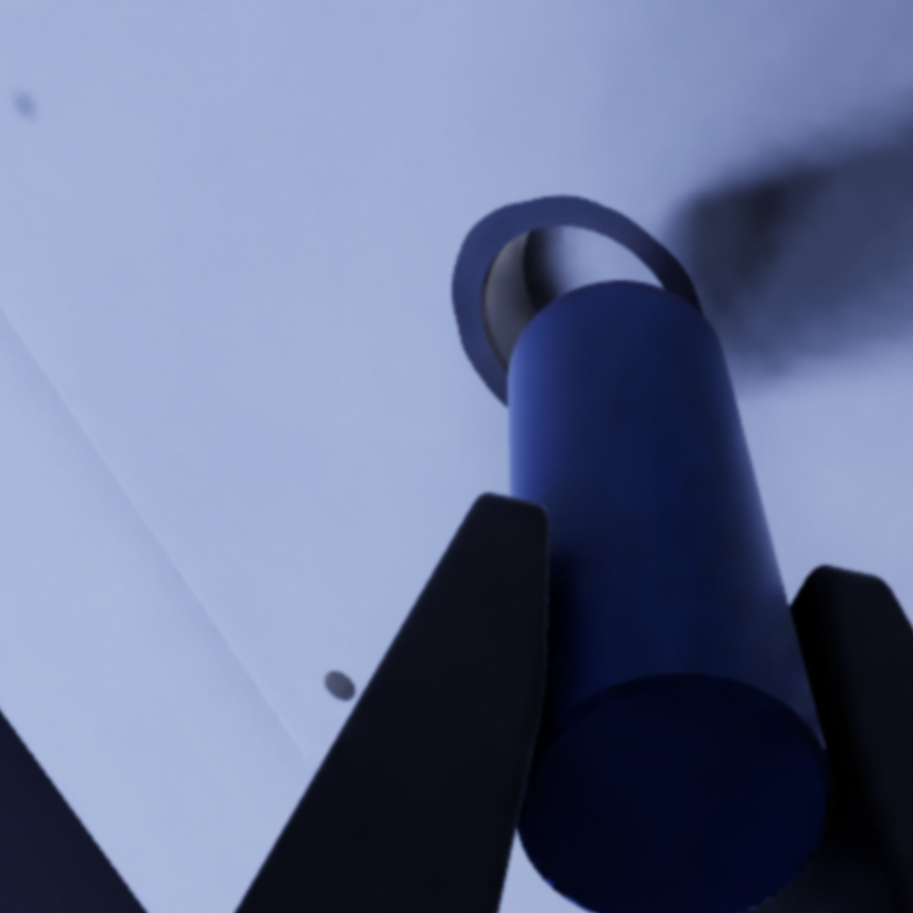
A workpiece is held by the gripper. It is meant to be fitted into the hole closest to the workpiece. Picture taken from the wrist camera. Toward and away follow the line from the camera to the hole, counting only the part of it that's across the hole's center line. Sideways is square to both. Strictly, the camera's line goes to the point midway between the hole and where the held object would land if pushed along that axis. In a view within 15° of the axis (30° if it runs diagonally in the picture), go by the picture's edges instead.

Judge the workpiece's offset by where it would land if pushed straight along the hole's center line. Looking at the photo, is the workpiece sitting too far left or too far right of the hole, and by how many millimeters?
Too far right, 4.8 mm

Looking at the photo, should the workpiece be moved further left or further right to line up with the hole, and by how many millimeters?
Further left, 4.8 mm

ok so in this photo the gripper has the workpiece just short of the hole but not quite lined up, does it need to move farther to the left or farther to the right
farther to the left

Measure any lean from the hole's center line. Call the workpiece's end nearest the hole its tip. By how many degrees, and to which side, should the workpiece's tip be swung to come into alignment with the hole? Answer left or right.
18 degrees, right

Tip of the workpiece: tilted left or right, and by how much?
Left by 18°

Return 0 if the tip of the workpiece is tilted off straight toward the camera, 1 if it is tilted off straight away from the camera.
1

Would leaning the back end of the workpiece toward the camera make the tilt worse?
Yes

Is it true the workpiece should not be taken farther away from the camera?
No

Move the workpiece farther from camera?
Yes
